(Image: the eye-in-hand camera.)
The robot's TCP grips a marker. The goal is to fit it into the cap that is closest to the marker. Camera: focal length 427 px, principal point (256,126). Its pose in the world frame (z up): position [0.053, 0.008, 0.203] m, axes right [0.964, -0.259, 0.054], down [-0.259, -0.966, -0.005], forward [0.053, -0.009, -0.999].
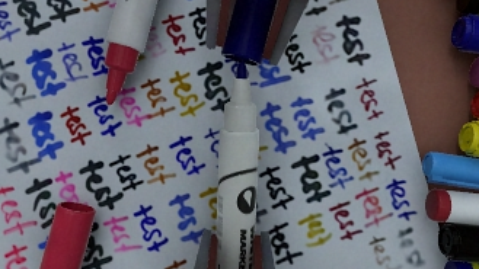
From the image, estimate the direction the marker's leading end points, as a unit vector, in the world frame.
[0.29, 0.94, 0.20]

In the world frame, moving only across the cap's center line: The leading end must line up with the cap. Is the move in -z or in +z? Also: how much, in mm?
Hard to tell from this view: probably between 4 mm -z and 12 mm +z. I'd look again from closer, or from another side.

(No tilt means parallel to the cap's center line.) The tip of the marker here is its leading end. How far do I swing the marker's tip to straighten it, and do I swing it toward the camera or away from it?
11.1°, away from the camera

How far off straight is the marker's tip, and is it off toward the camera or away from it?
11.1°, toward the camera

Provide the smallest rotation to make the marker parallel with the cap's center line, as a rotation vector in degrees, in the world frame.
[-10, 6, -13]

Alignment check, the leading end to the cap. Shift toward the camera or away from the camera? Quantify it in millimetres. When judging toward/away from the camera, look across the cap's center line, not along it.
Can't tell exactly from this view: probably between 6 mm toward and 9 mm away. A closer look or another angle would help.

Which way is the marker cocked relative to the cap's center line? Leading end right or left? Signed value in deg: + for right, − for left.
-12.9

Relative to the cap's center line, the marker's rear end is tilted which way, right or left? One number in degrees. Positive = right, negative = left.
12.9

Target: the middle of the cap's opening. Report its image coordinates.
(240,59)

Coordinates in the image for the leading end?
(242,60)

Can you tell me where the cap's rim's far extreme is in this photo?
(240,62)

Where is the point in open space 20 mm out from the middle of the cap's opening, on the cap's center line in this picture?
(227,109)

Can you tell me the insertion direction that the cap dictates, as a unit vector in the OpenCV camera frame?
[0.26, -0.97, 0.01]

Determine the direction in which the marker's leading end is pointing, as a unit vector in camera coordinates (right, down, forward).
[0.05, -0.98, -0.19]

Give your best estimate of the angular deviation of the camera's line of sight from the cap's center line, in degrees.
81.2

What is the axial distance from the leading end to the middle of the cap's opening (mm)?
0

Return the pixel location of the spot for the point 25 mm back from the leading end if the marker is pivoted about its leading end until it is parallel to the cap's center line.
(225,123)

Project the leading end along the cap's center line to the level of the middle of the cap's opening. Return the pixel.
(242,60)

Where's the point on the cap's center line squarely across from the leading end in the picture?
(240,60)
